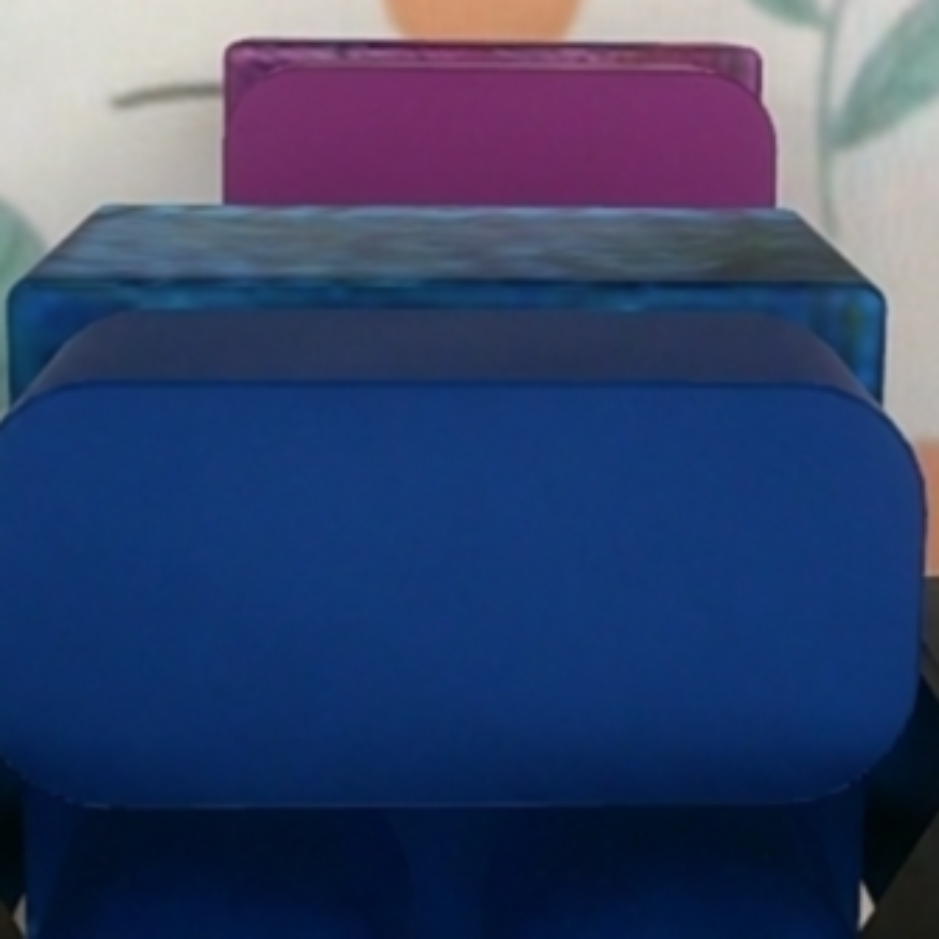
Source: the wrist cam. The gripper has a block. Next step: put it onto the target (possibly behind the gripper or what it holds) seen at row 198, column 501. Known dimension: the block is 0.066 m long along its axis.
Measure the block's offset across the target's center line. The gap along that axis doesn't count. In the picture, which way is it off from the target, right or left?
left
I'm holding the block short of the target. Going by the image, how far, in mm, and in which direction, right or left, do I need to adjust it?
6 mm, right
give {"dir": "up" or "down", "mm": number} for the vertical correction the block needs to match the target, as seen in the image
{"dir": "up", "mm": 28}
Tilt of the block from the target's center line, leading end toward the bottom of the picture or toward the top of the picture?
Up
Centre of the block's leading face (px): [447, 550]
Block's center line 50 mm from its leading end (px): [448, 787]
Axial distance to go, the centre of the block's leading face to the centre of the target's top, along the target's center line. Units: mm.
Hard to tell from nearly end-on: probably 30 to 53 mm. A side view would settle it.
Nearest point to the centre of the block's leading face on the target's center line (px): [518, 241]
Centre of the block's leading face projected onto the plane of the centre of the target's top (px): [442, 457]
